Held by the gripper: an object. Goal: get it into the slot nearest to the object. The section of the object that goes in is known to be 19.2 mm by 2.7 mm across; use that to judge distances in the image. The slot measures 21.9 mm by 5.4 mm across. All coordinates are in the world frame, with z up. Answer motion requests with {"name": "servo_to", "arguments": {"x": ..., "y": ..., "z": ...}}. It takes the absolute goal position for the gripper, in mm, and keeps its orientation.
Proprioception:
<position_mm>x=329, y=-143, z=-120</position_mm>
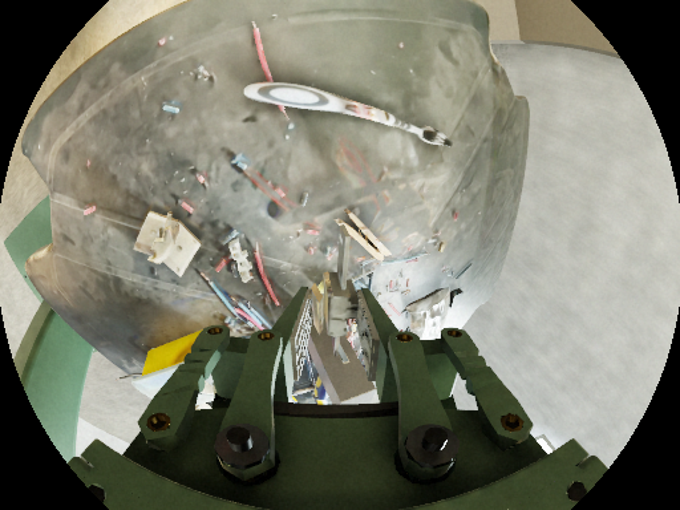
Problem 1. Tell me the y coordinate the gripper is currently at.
-143
